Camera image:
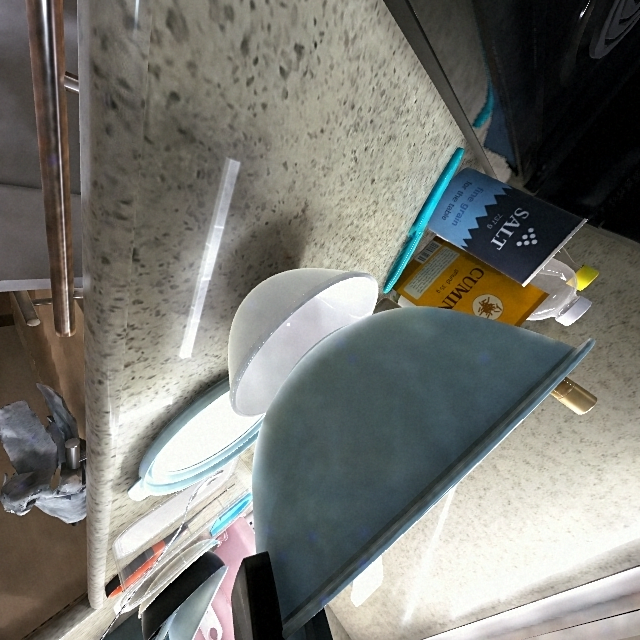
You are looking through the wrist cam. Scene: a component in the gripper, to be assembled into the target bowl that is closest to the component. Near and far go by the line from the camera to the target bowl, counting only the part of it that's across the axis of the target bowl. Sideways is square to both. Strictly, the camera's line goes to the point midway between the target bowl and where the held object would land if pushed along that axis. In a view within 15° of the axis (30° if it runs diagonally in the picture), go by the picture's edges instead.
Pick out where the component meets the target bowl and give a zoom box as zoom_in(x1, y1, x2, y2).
zoom_in(180, 170, 550, 540)
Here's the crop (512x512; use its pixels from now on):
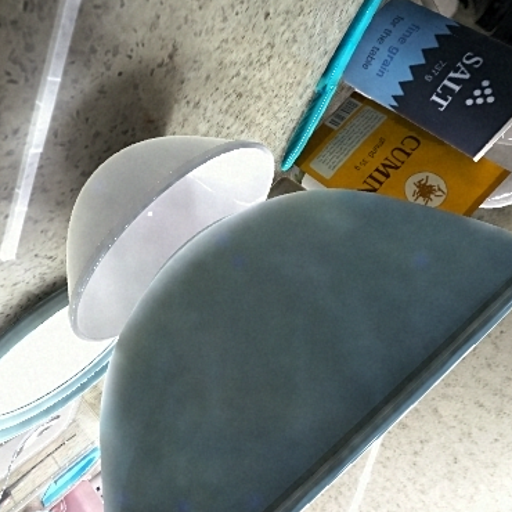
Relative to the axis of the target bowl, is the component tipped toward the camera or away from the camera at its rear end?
toward
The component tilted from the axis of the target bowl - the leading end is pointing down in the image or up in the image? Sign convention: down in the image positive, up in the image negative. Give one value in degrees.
-4
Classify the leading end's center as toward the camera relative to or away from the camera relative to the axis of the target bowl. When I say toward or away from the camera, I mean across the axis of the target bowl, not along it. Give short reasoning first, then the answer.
Leading end at (213,276), target bowl at (183,250)
Gap along the axis ≈ 21.8 mm
Pushed straight in, it lands at (183,245)
Its miss has a component of 3.5 px toward the camera
Scale that way ≈ 0.7 px/mm
Offset = 3.5 / 0.7 = 5.0 mm
=> toward
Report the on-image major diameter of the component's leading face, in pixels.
177
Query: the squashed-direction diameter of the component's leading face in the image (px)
77
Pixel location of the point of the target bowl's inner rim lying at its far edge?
(206,272)
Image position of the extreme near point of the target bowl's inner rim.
(141,208)
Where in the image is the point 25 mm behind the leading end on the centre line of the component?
(247,316)
